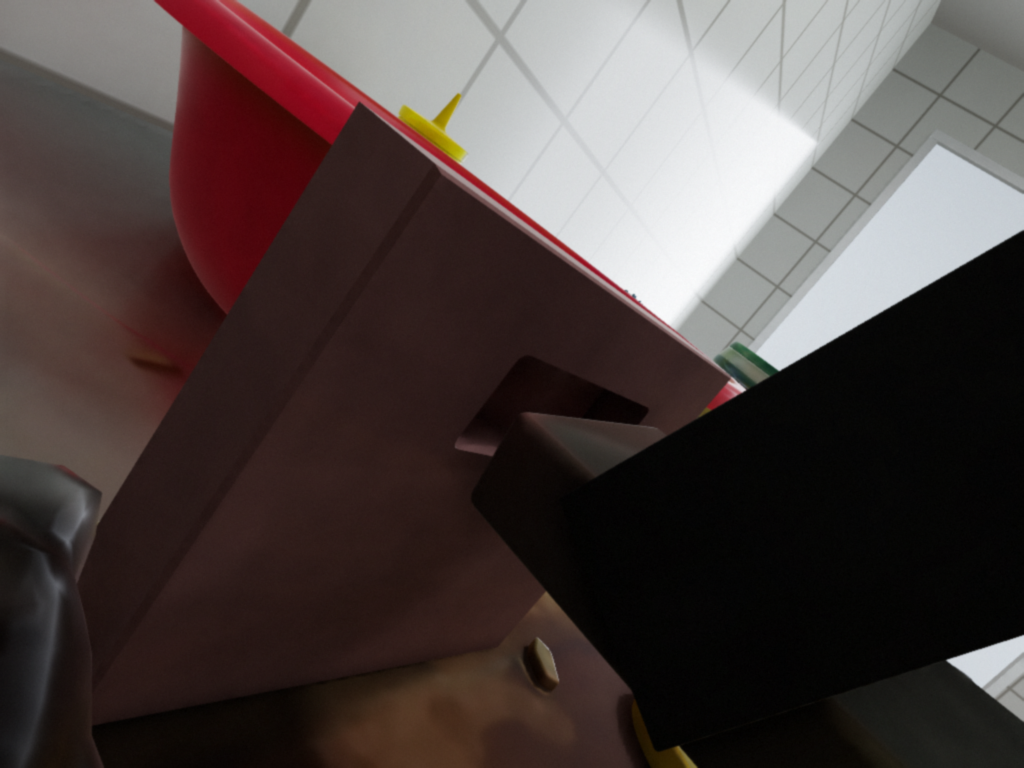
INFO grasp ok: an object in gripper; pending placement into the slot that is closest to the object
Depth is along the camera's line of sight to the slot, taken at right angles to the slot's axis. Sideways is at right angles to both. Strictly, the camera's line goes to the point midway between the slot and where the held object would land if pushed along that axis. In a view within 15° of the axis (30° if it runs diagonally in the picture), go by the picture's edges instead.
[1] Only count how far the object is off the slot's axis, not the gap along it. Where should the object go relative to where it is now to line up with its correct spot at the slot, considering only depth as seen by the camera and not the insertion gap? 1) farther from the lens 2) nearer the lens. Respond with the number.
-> 2

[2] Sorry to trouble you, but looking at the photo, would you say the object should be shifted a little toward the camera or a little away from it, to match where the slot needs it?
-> toward

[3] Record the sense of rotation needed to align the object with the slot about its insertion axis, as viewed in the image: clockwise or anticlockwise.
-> clockwise

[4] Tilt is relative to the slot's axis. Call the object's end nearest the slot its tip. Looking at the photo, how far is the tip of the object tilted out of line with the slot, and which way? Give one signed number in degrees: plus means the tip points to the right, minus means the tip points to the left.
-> -4°

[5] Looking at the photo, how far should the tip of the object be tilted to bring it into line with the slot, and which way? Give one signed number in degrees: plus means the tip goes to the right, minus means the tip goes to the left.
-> 4°

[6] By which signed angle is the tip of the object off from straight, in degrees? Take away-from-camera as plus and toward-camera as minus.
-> +2°

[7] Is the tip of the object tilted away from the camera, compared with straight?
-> Yes

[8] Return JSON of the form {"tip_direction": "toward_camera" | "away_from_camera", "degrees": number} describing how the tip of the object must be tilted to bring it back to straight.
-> {"tip_direction": "toward_camera", "degrees": 2}

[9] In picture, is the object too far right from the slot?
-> No

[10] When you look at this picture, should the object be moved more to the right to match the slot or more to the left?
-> right
